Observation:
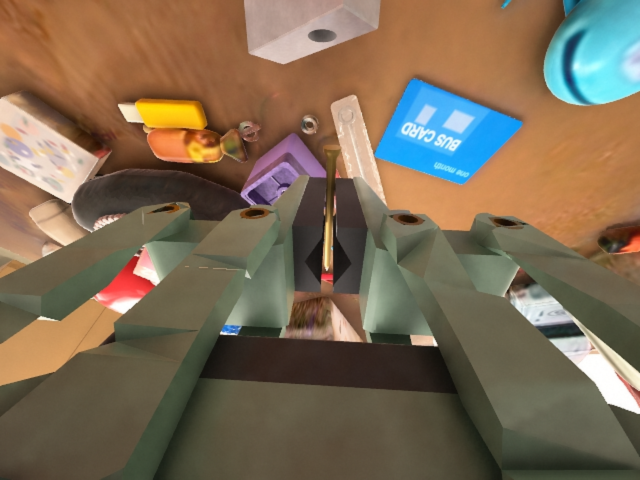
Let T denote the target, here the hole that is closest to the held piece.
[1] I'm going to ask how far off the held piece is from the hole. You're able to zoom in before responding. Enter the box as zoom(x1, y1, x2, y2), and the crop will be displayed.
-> zoom(140, 0, 460, 320)
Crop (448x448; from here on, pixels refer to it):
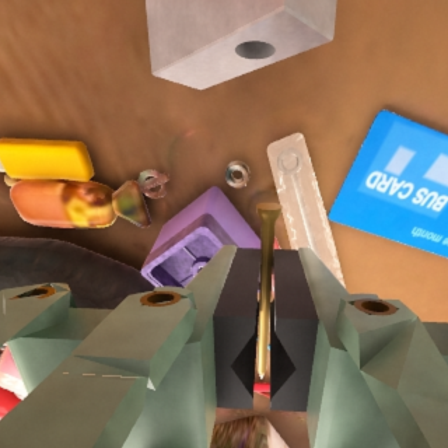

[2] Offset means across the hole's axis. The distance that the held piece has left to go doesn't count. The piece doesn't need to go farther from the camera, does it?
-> Yes, it does.

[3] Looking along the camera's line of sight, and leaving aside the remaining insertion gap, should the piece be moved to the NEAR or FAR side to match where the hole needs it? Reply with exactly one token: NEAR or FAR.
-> FAR

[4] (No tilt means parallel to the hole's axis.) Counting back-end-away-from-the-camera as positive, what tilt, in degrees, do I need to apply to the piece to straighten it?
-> -16 degrees

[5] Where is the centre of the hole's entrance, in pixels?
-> (255, 50)

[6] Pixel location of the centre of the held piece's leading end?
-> (269, 206)

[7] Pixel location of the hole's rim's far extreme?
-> (255, 59)

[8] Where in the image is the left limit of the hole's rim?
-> (234, 50)

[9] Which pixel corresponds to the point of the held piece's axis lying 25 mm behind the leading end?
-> (265, 286)

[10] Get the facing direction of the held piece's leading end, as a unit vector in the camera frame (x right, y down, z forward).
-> [0.01, -0.79, -0.61]

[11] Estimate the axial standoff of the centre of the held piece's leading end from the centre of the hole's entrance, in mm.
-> 35 mm

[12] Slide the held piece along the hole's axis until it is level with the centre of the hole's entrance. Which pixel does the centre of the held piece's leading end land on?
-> (273, 44)

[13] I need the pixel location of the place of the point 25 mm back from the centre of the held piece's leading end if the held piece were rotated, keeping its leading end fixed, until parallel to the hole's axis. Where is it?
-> (266, 294)

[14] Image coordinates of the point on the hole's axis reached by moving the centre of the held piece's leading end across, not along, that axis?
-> (253, 205)
